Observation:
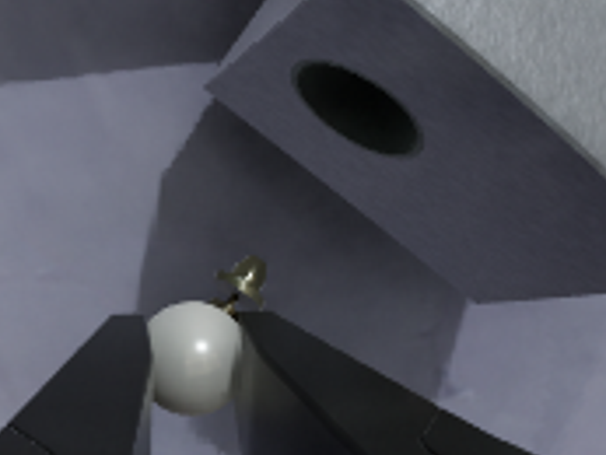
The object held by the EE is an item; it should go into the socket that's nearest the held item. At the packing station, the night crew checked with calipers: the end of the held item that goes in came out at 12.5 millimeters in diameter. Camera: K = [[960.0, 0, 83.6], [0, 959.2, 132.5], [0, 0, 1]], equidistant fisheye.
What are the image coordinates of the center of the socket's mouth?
(356, 110)
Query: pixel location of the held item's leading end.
(259, 259)
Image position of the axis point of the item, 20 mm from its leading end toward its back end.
(161, 402)
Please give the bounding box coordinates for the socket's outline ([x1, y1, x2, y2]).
[296, 63, 418, 154]
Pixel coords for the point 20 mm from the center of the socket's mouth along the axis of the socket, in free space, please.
(269, 245)
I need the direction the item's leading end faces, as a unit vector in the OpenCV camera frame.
[0.58, -0.77, 0.26]
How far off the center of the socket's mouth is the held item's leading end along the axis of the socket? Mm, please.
21.3 mm
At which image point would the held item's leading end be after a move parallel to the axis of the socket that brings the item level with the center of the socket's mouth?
(351, 118)
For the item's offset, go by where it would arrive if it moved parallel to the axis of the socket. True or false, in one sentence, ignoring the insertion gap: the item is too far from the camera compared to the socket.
True, it is too far from the camera.
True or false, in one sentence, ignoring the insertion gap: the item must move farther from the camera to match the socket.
False, it must not move farther from the camera.
